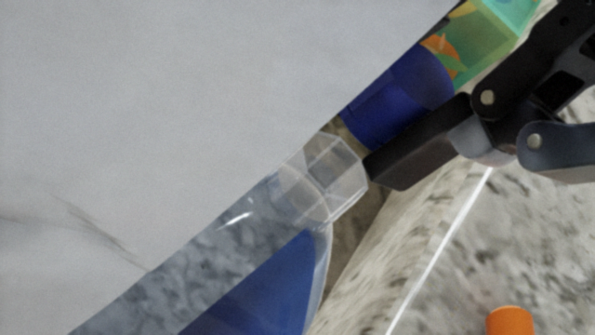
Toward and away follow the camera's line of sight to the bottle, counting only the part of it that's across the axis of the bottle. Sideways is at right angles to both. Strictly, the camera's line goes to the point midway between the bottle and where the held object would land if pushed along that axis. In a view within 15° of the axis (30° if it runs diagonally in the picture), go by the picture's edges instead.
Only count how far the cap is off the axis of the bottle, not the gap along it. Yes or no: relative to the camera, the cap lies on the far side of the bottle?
No

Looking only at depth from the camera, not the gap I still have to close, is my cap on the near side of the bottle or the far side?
It's on the near side.

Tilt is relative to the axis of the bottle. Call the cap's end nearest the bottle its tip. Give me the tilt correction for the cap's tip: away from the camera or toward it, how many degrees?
Away from the camera, 2°

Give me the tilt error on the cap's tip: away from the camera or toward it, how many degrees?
Toward the camera, 2°

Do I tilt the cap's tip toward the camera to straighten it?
No.

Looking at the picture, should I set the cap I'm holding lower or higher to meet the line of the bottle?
lower
